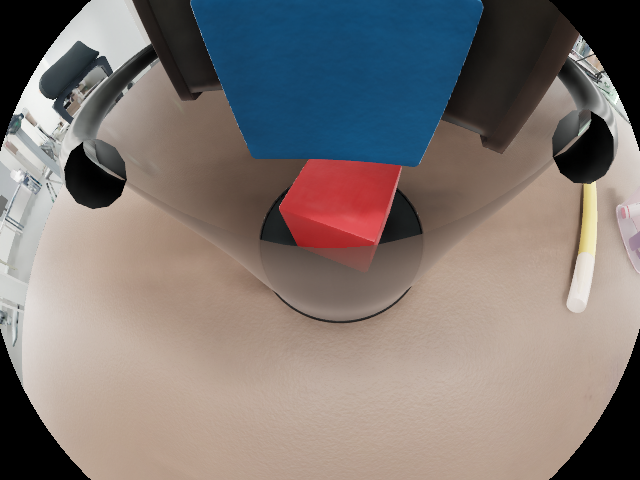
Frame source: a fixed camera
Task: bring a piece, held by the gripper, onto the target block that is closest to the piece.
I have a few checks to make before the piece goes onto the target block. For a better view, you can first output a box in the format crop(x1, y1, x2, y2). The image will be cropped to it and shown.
crop(190, 0, 520, 330)
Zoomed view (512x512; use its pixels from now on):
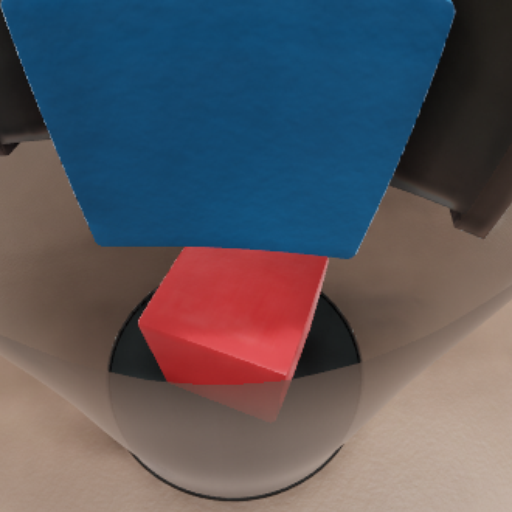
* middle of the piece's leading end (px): (229, 170)
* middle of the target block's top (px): (238, 284)
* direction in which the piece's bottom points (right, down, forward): [0.04, 0.34, 0.94]
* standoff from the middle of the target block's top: 30.6 mm
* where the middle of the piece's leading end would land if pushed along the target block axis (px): (236, 286)
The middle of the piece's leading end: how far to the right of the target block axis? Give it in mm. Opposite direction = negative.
-0.4
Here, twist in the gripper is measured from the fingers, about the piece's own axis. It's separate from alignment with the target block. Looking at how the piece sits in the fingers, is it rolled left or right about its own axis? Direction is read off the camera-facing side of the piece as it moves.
right
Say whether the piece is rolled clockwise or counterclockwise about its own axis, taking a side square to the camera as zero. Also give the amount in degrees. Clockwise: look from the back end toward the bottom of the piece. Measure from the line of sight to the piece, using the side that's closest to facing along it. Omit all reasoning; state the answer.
1 deg clockwise
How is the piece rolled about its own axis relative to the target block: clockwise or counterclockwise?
counterclockwise
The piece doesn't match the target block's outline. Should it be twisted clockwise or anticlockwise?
clockwise
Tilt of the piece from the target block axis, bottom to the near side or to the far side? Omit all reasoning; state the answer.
far side
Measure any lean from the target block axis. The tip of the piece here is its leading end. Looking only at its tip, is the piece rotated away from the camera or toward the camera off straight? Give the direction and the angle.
Away from the camera, 4°
